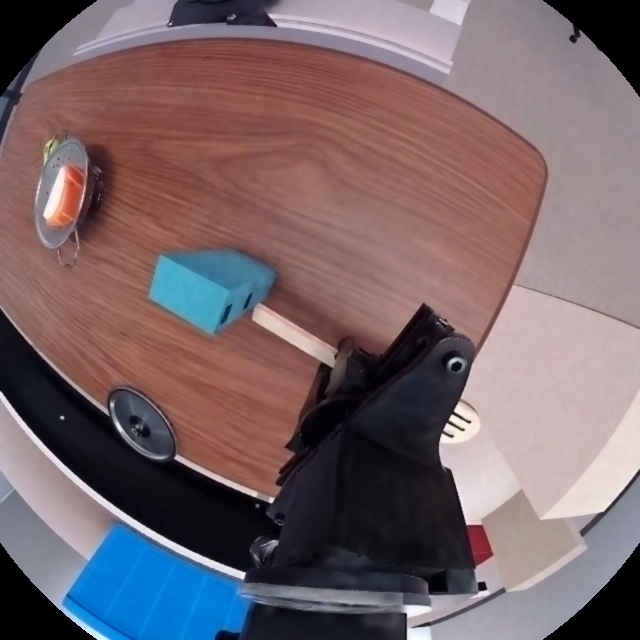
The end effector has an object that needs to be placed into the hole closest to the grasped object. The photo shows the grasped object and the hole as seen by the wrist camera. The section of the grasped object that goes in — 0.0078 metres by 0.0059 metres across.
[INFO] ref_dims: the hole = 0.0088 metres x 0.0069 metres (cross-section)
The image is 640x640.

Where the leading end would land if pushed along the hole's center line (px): [243, 304]
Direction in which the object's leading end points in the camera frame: [-0.86, -0.51, -0.05]
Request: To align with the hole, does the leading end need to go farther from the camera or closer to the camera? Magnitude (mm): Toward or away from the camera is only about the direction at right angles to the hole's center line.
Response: Unclear from this view: somewhere between 1.0 mm farther and 11.0 mm farther. A closer look or another angle would help.
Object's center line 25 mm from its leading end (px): [298, 336]
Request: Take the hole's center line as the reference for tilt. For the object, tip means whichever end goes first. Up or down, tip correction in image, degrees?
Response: Down 4.2°
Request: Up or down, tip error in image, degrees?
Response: Up 4.2°
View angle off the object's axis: 79.9 degrees
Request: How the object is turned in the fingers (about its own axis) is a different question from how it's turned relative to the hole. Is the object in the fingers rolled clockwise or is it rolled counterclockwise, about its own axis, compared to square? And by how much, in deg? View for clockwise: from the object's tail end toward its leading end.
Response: Unclear from this view: somewhere between 13.0 degrees clockwise and 16.0 degrees counterclockwise. I'd look again from closer, or from another side.
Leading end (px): [254, 310]
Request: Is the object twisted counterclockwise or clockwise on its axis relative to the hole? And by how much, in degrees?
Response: Hard to tell from this view: somewhere between 14.0 degrees clockwise and 16.0 degrees counterclockwise. A closer look or another angle would help.
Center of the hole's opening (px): [247, 301]
